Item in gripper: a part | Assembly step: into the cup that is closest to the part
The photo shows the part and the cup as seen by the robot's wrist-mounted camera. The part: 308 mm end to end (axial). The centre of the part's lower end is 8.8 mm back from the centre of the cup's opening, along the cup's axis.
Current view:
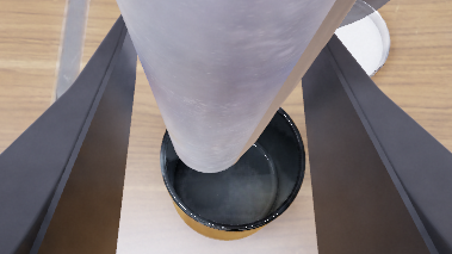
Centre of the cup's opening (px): [232, 156]
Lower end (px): [209, 135]
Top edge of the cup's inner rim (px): [230, 92]
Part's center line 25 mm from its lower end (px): [210, 128]
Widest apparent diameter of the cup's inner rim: 137 px
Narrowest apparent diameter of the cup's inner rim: 132 px
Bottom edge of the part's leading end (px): [210, 173]
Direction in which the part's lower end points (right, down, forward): [0.03, 0.21, 0.98]
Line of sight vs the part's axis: 9.2°
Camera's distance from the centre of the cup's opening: 31.1 cm
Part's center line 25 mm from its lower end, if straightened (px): [210, 124]
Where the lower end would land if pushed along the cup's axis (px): [209, 139]
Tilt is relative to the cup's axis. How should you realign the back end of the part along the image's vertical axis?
Tilt it up
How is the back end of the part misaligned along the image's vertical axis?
Tilted down
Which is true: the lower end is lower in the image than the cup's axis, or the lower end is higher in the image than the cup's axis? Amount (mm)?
10.8 mm higher
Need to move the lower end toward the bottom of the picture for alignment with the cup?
Yes
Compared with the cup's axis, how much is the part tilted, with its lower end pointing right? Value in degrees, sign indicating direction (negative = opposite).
-0.3
